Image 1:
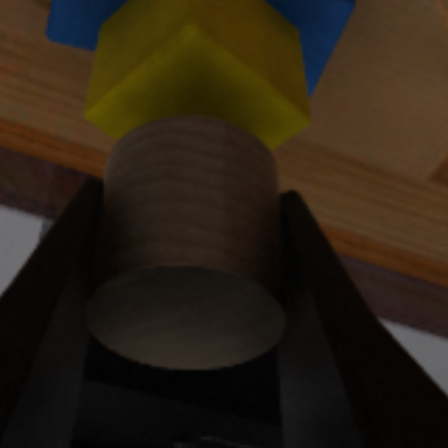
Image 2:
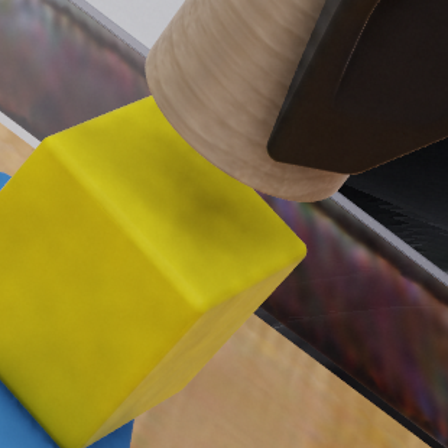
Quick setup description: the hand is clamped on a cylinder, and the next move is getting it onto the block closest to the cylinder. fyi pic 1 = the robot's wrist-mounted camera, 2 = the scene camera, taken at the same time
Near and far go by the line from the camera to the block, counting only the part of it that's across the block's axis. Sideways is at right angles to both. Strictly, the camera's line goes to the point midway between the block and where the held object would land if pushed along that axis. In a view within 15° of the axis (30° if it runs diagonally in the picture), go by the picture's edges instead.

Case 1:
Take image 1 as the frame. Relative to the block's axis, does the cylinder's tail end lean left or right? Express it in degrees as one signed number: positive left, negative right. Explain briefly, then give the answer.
Leading end at x=191, y=174
20 mm back along its center line: x=187, y=271
If it were straight, that would be at x=188, y=265
The difference has a component of 1.6 px left
At about 6.31 px/mm, that's 1.6 / 6.31 = 0.3 mm
Its tail end leans asin(0.3 / 20) = 1° that way, so its leading end points right
Final answer: 1

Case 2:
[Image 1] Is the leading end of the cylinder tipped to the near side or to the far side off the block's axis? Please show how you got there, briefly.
Leading end at x=191, y=174
20 mm back along its center line: x=187, y=271
If it were straight, that would be at x=188, y=265
The difference has a component of 6.0 px to the far side
At about 3.94 px/mm, that's 6.0 / 3.94 = 1.5 mm
Its tail end leans asin(1.5 / 20) = 4° that way, so its leading end points to the near side
Final answer: Near side
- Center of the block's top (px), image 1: x=197, y=121
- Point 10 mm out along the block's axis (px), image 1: x=196, y=158
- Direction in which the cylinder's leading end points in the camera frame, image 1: [0.05, -0.69, 0.72]
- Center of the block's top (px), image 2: x=183, y=192
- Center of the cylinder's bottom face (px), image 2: x=244, y=118
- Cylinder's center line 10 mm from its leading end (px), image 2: x=284, y=64
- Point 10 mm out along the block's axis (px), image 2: x=227, y=142
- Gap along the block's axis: 14.0 mm
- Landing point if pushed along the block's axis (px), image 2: x=182, y=189
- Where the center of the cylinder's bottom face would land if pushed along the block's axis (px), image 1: x=193, y=121

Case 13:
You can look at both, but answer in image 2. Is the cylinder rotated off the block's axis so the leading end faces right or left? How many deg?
4° right

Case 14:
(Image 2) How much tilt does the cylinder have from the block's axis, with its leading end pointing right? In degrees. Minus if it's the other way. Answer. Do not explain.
4
